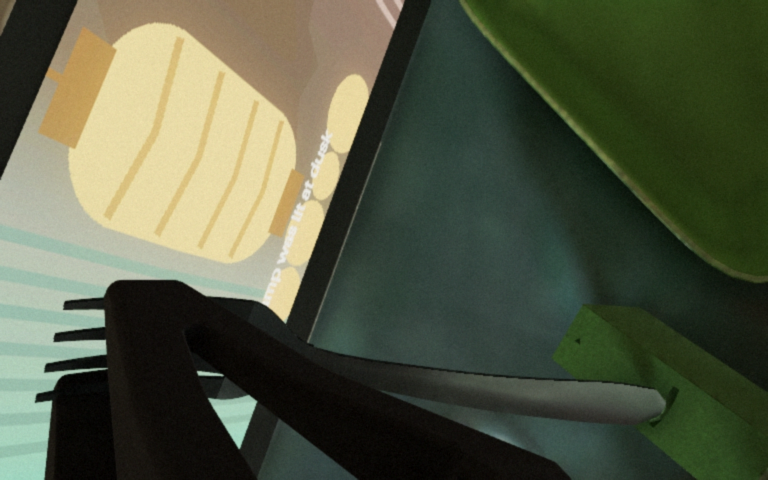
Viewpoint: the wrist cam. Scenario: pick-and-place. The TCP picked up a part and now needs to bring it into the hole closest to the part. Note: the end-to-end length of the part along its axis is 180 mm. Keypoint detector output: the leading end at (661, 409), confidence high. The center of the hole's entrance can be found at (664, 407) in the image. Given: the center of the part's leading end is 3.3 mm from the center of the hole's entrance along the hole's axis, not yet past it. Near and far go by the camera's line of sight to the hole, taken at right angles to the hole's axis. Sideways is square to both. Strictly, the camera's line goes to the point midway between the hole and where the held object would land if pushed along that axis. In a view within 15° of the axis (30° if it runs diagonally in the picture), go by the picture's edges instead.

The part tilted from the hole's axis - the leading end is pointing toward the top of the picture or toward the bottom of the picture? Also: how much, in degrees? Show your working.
Leading end at (661, 409)
50 mm back along its center line: (556, 395)
If it were straight, that would be at (583, 425)
The difference has a component of 35.2 px toward the top of the picture
At about 3.79 px/mm, that's 35.2 / 3.79 = 9.3 mm
Its tail end leans asin(9.3 / 50) = 11° that way, so its leading end points toward the bottom of the picture
Answer: 11° down
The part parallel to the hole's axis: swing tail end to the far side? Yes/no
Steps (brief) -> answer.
Leading end at (661, 409)
50 mm back along its center line: (556, 395)
If it were straight, that would be at (583, 425)
The difference has a component of 20.3 px to the far side
At about 3.14 px/mm, that's 20.3 / 3.14 = 6.5 mm
Its tail end leans asin(6.5 / 50) = 7° that way, so its leading end points to the near side
Answer: no
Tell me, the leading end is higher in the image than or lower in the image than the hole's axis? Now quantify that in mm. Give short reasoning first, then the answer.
Leading end at (661, 409), hole at (664, 407)
Gap along the axis ≈ 3.3 mm
Pushed straight in, it lands at (665, 408)
Its miss has a component of 1.0 px toward the bottom of the picture
Scale that way ≈ 3.23 px/mm
Offset = 1.0 / 3.23 = 0.3 mm
Answer: 0.3 mm lower
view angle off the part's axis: 33°
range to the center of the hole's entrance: 22.9 cm
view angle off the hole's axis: 24°
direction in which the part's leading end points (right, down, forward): [0.83, 0.22, 0.51]
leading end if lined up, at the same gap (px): (660, 408)
